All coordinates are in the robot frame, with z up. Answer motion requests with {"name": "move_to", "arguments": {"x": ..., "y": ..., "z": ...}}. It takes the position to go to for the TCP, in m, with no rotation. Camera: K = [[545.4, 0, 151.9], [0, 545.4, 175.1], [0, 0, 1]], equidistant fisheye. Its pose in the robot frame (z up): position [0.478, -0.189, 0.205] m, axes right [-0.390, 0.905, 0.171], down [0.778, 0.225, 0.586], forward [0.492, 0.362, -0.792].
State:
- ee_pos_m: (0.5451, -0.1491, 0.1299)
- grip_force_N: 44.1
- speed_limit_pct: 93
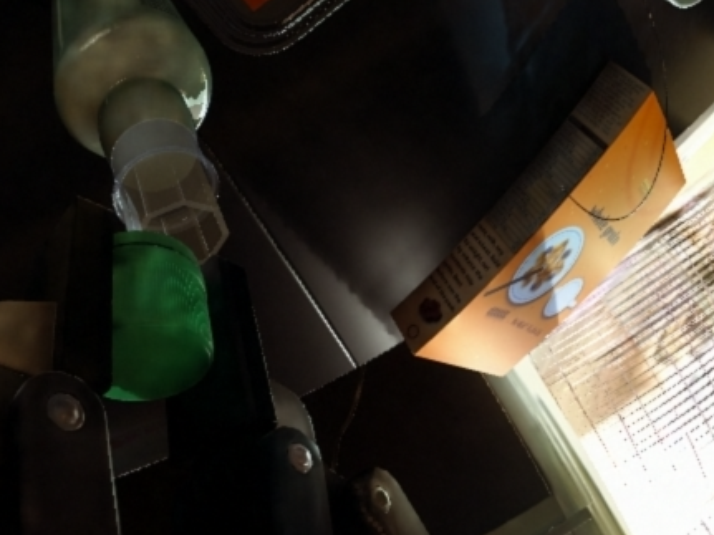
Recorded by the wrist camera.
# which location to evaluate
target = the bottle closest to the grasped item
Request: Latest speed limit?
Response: 93%

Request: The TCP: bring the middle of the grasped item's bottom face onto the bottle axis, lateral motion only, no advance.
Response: {"name": "move_to", "arguments": {"x": 0.5393, "y": -0.1403, "z": 0.1299}}

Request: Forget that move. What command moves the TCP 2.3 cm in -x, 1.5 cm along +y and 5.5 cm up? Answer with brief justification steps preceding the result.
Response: Now at (0.5451, -0.1491, 0.1299)
Move by (-0.0230, 0.0150, 0.0550)
x: 0.5451 - 0.0230 = 0.5221
y: -0.1491 + 0.0150 = -0.1341
z: 0.1299 + 0.0550 = 0.1849
So: {"name": "move_to", "arguments": {"x": 0.5221, "y": -0.1341, "z": 0.1849}}
